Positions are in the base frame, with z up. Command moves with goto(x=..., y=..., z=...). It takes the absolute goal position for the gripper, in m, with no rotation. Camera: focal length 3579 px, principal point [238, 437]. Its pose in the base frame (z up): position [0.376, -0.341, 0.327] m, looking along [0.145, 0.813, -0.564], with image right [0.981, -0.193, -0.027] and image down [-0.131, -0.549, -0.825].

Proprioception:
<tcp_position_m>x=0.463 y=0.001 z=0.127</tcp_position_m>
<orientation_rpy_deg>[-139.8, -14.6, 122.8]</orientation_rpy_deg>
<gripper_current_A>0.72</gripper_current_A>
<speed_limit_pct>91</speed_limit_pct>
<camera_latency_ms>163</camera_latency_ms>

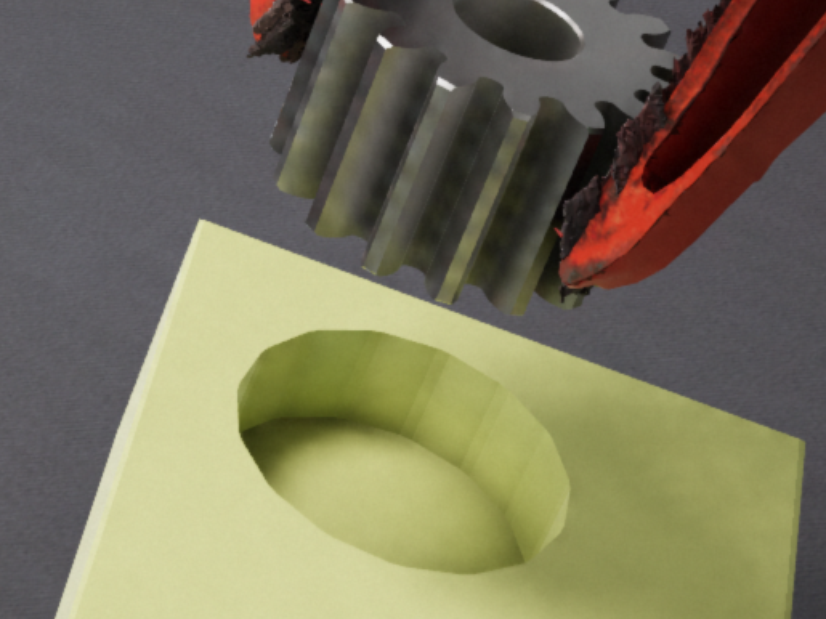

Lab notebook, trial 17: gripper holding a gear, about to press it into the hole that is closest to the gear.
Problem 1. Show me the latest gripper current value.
0.72 A
